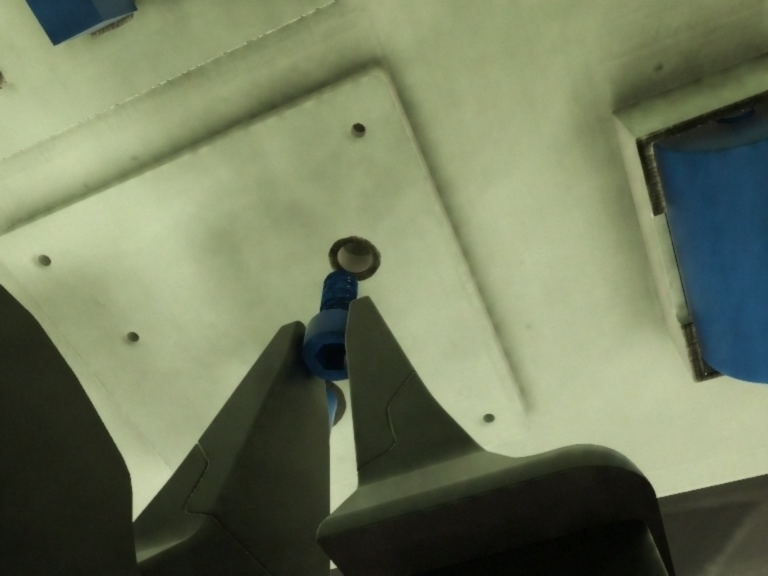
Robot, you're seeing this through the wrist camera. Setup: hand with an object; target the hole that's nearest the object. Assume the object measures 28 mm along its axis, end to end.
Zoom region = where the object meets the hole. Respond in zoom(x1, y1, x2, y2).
zoom(250, 220, 400, 370)
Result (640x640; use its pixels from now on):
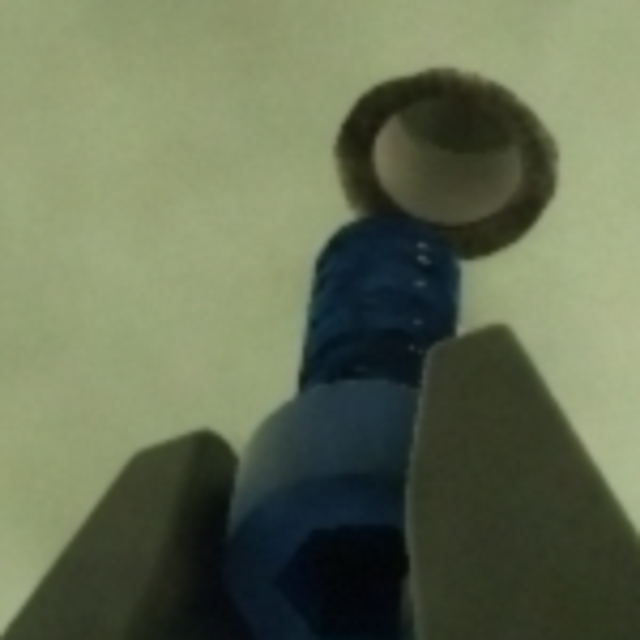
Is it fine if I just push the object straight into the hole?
Not yet. Tilt the object's back end 4.4° left, pivoting on its leading end. Shift the object 1.8 mm right. Then push it straight in.
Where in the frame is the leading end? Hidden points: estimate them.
(388, 273)
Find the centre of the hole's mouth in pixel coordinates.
(446, 165)
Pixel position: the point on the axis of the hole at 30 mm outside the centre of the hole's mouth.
(379, 453)
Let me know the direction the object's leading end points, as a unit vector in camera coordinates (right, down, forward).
[-0.01, -0.51, 0.86]
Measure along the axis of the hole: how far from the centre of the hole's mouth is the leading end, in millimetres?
13.0 mm
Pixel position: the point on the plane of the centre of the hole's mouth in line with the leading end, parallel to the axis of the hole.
(416, 161)
